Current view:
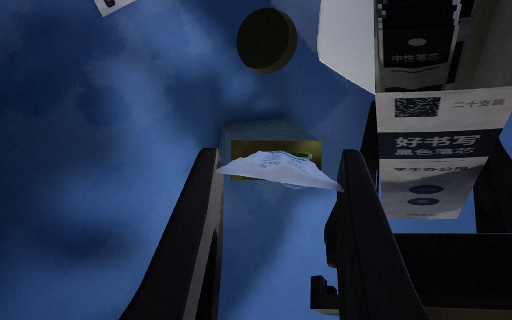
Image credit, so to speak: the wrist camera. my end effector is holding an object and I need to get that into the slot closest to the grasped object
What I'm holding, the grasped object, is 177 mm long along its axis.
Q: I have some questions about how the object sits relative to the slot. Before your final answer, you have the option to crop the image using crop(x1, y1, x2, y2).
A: crop(240, 110, 340, 210)
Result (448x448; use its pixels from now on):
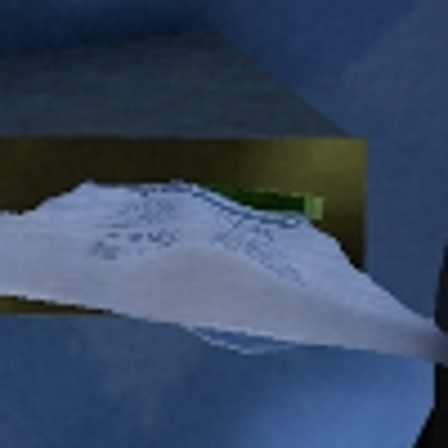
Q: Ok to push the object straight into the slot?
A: Yes. It's lined up and straight, so push it straight in.
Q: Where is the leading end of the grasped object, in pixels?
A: (197, 201)
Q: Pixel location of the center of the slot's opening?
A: (200, 199)
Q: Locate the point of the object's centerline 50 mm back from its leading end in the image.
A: (195, 215)
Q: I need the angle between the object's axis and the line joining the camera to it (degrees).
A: 2 degrees
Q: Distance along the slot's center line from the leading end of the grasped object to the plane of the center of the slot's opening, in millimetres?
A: Can't tell exactly when looking along the axis: about 3 to 34 mm. A look from the side would help.
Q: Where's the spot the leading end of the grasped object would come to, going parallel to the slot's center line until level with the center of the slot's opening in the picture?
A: (195, 196)
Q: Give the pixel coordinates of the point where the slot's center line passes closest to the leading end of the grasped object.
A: (202, 204)
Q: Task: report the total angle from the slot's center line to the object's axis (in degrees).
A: 1 degree
